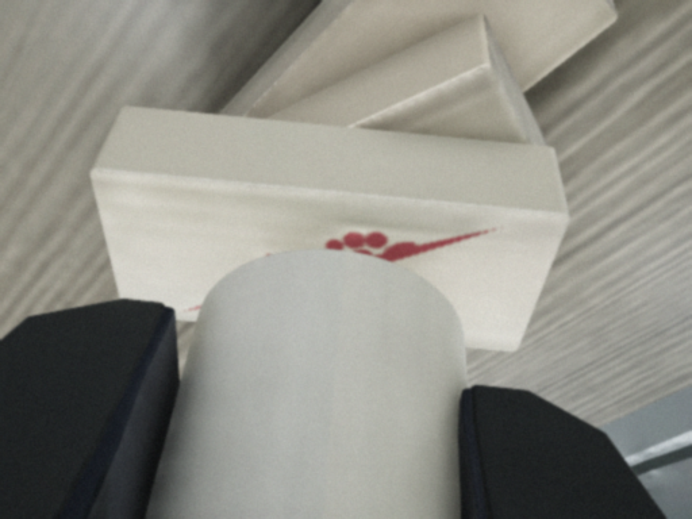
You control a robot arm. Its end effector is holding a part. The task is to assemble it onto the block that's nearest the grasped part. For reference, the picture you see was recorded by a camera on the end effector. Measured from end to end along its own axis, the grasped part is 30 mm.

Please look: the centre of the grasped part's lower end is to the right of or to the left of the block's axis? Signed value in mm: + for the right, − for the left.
1.6
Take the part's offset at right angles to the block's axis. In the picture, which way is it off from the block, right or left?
right
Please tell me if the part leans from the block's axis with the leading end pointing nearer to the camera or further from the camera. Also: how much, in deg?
0 deg
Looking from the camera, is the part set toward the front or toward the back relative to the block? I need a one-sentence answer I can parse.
It is set toward the front.
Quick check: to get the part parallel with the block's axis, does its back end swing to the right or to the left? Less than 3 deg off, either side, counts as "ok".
ok
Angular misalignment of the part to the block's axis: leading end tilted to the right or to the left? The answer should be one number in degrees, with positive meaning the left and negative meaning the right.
0
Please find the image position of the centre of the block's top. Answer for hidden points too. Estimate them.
(324, 272)
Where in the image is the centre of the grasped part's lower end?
(330, 341)
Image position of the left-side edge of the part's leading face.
(198, 327)
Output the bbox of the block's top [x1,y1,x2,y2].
[85, 170, 573, 354]
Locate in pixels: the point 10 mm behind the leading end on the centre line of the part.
(322, 420)
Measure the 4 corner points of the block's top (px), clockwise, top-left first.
(85, 170), (573, 216), (518, 354), (122, 317)
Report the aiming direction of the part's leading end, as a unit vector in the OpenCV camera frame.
[0.06, -0.71, 0.70]
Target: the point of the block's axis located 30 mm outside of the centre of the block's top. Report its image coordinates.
(301, 468)
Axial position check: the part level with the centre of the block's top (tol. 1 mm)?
No
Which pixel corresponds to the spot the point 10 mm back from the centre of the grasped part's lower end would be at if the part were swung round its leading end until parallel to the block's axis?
(322, 421)
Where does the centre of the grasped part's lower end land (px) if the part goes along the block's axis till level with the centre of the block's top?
(343, 216)
